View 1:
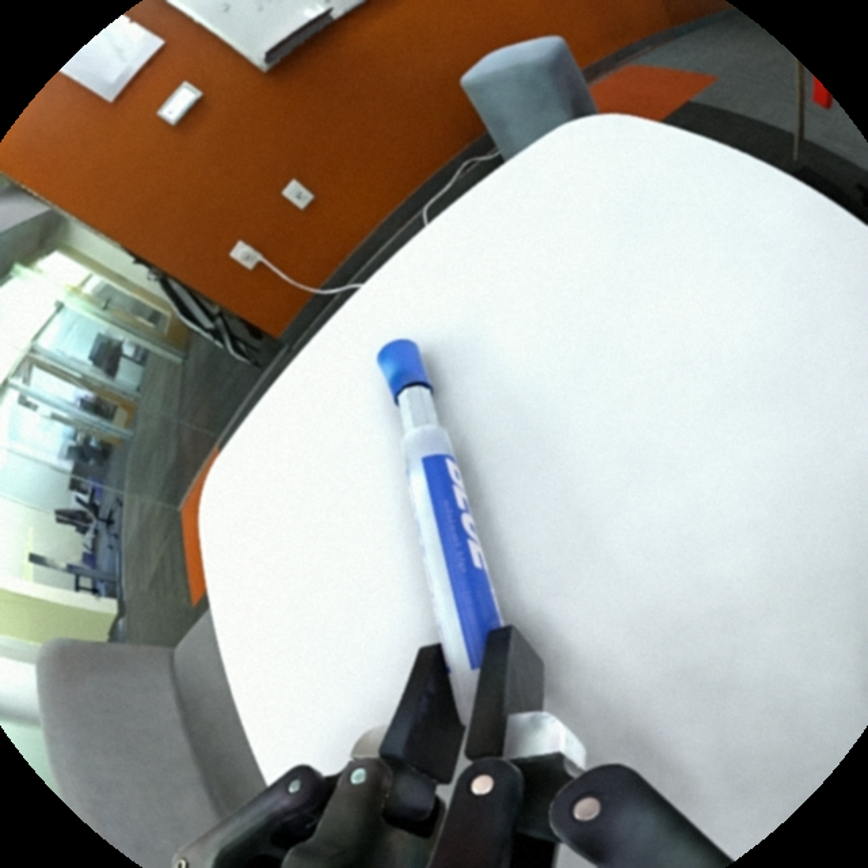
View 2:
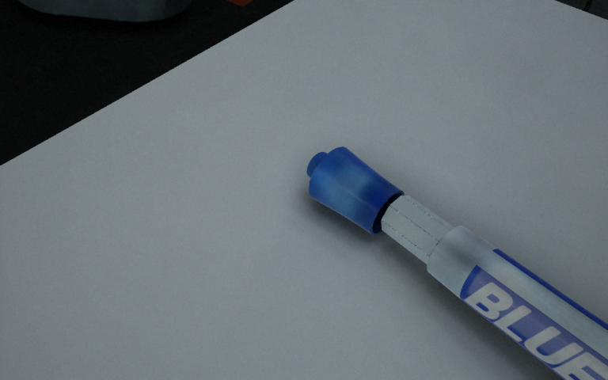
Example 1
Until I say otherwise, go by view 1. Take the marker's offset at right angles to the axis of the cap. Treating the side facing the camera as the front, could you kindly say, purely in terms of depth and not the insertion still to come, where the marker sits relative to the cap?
In front of it

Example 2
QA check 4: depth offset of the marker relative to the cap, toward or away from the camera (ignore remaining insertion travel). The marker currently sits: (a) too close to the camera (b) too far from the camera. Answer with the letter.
a

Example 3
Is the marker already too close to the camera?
Yes

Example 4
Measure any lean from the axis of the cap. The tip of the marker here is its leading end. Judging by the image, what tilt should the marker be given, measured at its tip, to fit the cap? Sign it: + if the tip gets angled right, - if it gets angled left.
-6.1°

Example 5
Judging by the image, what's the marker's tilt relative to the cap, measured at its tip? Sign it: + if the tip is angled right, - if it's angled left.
6.1°
